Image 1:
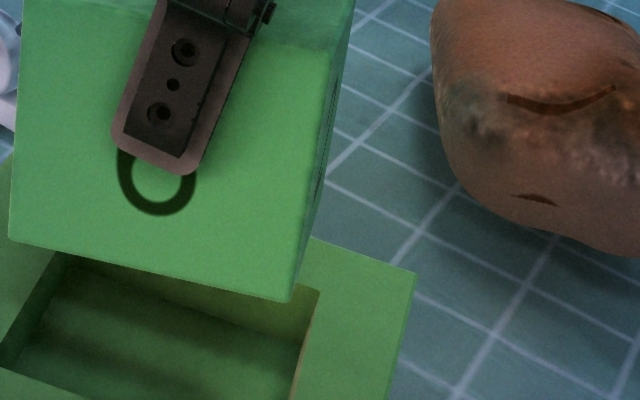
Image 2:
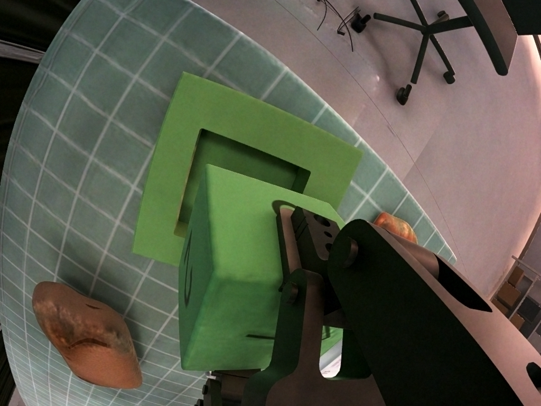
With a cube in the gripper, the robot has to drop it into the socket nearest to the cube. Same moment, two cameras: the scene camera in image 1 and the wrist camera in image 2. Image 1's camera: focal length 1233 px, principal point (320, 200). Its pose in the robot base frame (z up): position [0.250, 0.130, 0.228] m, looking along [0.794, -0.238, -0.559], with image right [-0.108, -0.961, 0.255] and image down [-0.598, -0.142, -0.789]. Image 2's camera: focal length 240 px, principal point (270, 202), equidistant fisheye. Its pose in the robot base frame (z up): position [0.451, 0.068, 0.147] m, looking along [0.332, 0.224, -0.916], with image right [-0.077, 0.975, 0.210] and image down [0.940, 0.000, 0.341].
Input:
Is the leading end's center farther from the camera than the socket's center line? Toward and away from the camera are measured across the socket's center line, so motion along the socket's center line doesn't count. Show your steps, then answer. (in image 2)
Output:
Image 2: leading end at (251, 236), socket at (240, 202)
Image 1: leading end at (177, 219), socket at (170, 324)
Let g be the gap along the axis, d the offset away from image 2's camera, and s the offset to the right in image 2
s ≈ 0.7 mm
In image 2 it looks 19.5 mm out along the axis: 0.35 g + 0.94 d - 0.01 s = 19.5
In image 1 it looks 27.8 mm out along the axis: 0.75 g + 0.59 d - 0.3 s = 27.8
Solving: g = 29.7 mm, d = 9.7 mm
So: yes
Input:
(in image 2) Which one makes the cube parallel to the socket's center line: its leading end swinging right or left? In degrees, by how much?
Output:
0 degrees
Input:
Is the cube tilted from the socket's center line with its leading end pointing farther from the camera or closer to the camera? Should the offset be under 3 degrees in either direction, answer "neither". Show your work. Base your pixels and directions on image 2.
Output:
If it were straight, the cube would be seen about 29° from end-on
It's seen about 42° from end-on
Its back end leans 42 - 29 = 13° farther from the camera, so its leading end points closer to the camera
So: closer
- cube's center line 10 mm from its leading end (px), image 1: (182, 185)
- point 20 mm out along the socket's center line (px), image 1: (184, 270)
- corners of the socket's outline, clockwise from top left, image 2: (201, 127), (315, 172), (273, 262), (168, 233)
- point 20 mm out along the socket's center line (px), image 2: (243, 214)
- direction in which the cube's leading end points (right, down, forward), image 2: [-0.26, -0.53, 0.81]
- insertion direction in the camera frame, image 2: [-0.21, -0.34, 0.92]
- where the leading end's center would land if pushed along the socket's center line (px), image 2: (245, 215)
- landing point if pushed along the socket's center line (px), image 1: (157, 301)
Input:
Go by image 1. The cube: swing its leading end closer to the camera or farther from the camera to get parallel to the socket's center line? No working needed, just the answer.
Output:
farther
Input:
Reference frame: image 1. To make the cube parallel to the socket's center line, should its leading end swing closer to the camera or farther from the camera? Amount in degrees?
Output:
farther, 11 degrees
